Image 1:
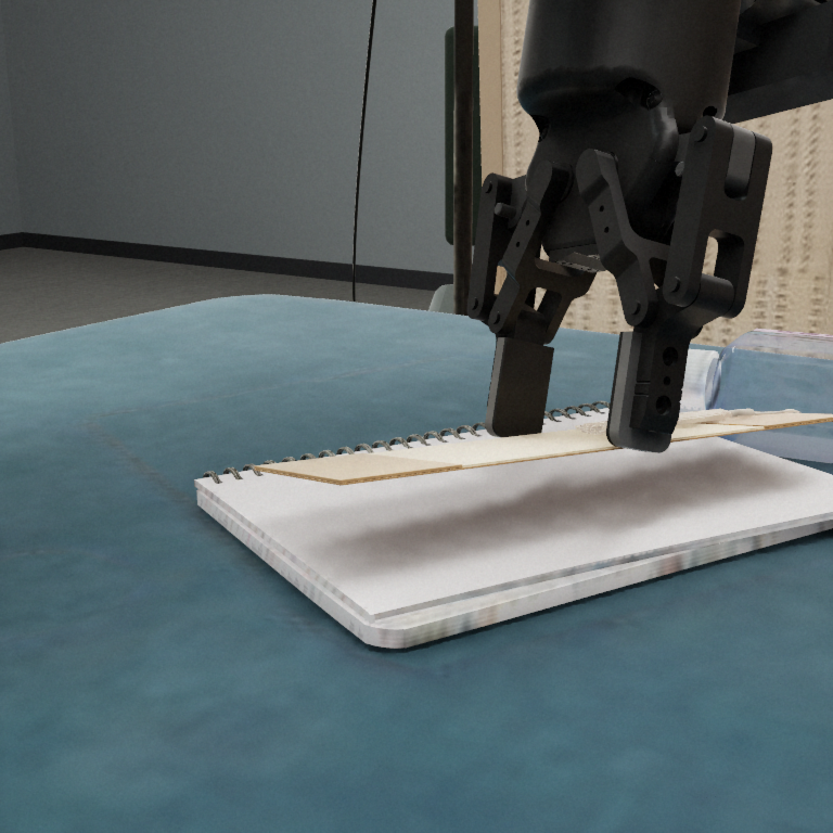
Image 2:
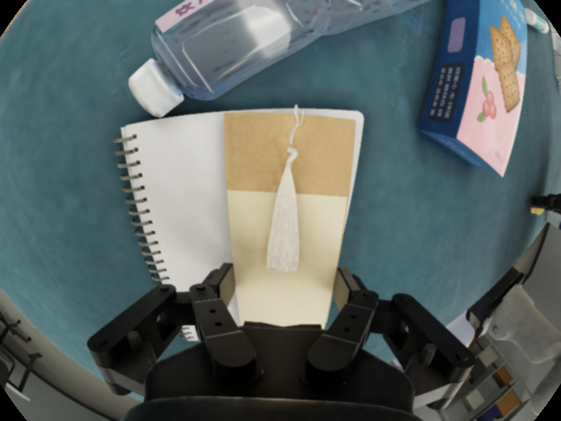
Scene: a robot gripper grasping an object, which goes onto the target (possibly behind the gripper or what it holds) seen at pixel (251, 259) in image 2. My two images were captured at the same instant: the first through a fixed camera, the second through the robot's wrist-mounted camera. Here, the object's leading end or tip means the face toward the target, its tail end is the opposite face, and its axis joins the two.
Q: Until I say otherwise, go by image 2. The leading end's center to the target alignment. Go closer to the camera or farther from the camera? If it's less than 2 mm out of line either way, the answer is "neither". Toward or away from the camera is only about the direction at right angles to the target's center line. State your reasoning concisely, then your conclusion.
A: Image 2: leading end at (284, 277), target at (251, 259)
Image 1: leading end at (572, 443), target at (536, 487)
Let g be the gap along the axis, d the offset away from image 2's camera, and s the offset to the right in image 2
s ≈ 21.3 mm
In image 2 it looks 14.2 mm out along the axis: 0.6 g + 0.79 d - 0.08 s = 14.2
In image 1 it looks 16.2 mm out along the axis: 0.95 g - 0.22 d - 0.24 s = 16.2
Solving: g = 23.0 mm, d = 2.6 mm
=> Closer
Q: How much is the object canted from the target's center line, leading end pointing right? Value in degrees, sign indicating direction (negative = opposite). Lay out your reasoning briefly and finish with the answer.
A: Leading end at (284, 277)
10 mm back along its center line: (284, 287)
If it were straight, that would be at (287, 287)
The difference has a component of 3.1 px left
At about 1.55 px/mm, that's 3.1 / 1.55 = 2.0 mm
Its tail end leans asin(2.0 / 10) = 12° that way, so its leading end points right
=> 12
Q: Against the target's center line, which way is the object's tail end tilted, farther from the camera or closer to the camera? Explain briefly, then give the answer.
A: Leading end at (284, 277)
10 mm back along its center line: (284, 287)
If it were straight, that would be at (287, 287)
The difference has a component of 0.8 px closer to the camera
At about 1.08 px/mm, that's 0.8 / 1.08 = 0.7 mm
Its tail end leans asin(0.7 / 10) = 4° that way, so its leading end points farther from the camera
=> Closer
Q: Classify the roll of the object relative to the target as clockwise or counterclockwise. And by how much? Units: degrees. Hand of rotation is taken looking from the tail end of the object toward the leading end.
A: Clockwise, 1°
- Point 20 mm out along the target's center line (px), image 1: (537, 437)
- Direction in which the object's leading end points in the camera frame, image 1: [0.07, 1.00, 0.07]
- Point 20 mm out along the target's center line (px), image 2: (252, 277)
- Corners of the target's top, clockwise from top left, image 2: (124, 119), (363, 112), (327, 328), (186, 340)
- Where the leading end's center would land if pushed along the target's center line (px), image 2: (279, 257)
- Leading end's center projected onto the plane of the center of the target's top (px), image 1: (570, 504)
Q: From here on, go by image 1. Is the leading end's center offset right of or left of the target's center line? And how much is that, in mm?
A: Right, 12.6 mm
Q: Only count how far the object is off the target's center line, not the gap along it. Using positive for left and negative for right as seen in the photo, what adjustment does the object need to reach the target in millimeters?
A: +12.6 mm
